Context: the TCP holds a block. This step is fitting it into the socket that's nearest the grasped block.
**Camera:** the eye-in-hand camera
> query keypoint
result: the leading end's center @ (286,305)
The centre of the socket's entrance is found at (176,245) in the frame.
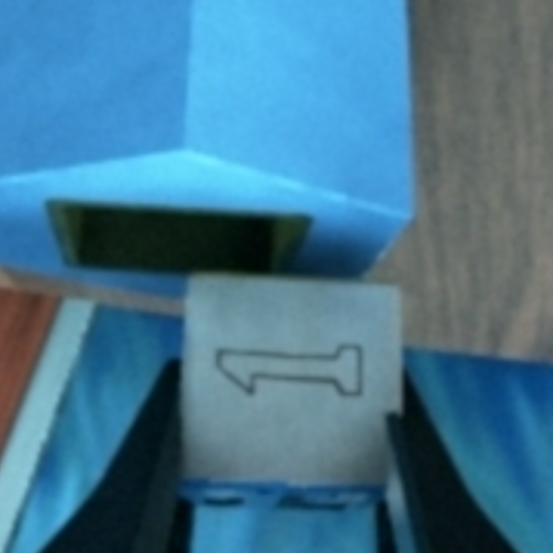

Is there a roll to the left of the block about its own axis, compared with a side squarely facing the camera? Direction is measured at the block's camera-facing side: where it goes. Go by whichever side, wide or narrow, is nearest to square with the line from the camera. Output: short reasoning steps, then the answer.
Across its leading end, its midline runs from (188,300) to (382,309)
Square to the camera, that would run from (188,303) to (383,307)
So it's rolled about 5° to the right
Final answer: no
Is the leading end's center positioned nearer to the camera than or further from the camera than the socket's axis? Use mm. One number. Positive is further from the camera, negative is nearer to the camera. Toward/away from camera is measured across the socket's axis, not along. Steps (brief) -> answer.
Leading end at (286,305), socket at (176,245)
Gap along the axis ≈ 5.8 mm
Pushed straight in, it lands at (286,269)
Its miss has a component of 20.4 px further from the camera
Scale that way ≈ 1.79 px/mm
Offset = 20.4 / 1.79 = 11.4 mm
Final answer: 11.4
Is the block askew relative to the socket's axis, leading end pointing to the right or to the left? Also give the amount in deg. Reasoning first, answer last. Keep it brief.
Leading end at (286,305)
30 mm back along its center line: (281,497)
If it were straight, that would be at (281,498)
The difference has a component of 1.1 px to the left
At about 6.74 px/mm, that's 1.1 / 6.74 = 0.2 mm
Its tail end leans asin(0.2 / 30) = 0° that way
Final answer: 0°
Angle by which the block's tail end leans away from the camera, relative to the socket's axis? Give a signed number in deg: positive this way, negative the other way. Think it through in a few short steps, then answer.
If it were straight, the block would be seen about 77° from end-on
It's seen about 73° from end-on
Its tail end leans 77 - 73 = 4° nearer to the camera, so its leading end points further from the camera
Final answer: -4
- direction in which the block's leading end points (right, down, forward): [0.04, -0.90, 0.43]
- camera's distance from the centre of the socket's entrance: 14.2 cm
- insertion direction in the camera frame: [0.03, -0.93, 0.37]
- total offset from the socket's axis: 20.3 mm
